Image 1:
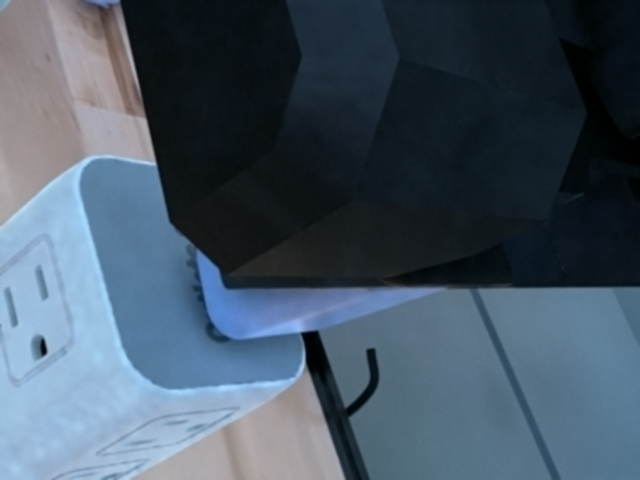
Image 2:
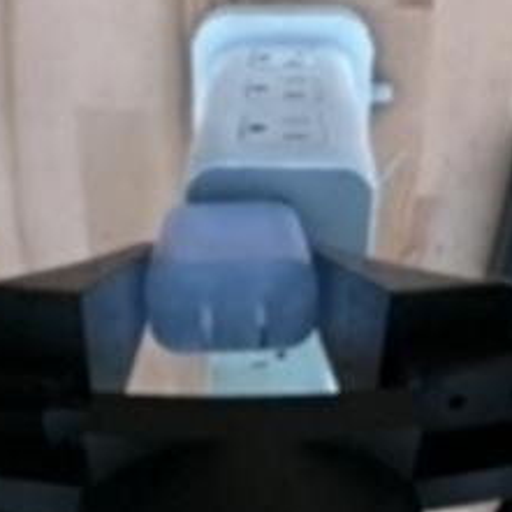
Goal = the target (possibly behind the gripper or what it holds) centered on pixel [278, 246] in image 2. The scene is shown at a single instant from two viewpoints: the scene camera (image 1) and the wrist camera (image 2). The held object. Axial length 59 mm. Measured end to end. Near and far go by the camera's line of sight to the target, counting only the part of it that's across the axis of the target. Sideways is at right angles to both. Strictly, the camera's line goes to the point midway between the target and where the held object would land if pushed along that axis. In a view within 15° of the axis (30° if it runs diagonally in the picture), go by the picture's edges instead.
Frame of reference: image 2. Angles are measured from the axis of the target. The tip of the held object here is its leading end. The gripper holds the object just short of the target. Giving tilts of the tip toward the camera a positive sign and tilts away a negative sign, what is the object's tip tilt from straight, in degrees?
-11°

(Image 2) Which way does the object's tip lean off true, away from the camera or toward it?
Away

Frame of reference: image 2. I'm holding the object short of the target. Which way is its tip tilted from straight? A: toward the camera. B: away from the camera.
B

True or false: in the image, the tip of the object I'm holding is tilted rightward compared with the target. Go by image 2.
False

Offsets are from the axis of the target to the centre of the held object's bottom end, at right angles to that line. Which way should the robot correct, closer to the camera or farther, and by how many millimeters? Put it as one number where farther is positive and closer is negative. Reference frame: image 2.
+4.6 mm

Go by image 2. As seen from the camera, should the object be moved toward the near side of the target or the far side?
far

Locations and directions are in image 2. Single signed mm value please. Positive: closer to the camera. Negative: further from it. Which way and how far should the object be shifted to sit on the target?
-4.6

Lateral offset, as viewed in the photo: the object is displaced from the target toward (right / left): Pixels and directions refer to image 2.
Left

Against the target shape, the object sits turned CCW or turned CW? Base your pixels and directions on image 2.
CCW

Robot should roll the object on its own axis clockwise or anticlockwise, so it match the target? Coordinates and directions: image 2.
clockwise

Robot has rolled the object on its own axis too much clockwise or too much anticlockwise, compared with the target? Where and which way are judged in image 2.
anticlockwise
